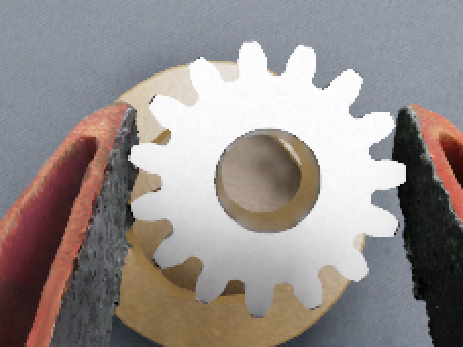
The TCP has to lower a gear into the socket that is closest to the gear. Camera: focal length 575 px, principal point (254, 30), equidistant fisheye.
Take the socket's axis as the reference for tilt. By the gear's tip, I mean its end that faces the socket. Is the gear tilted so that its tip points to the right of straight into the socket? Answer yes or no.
no
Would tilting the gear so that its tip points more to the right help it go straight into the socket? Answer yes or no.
yes
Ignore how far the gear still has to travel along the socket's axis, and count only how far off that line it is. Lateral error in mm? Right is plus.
12 mm
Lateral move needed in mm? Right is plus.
-12 mm
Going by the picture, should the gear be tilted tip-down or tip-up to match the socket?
tip-down
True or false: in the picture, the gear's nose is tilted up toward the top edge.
True
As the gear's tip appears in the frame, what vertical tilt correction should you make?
Tip tilted down
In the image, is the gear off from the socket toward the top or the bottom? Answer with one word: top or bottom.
top
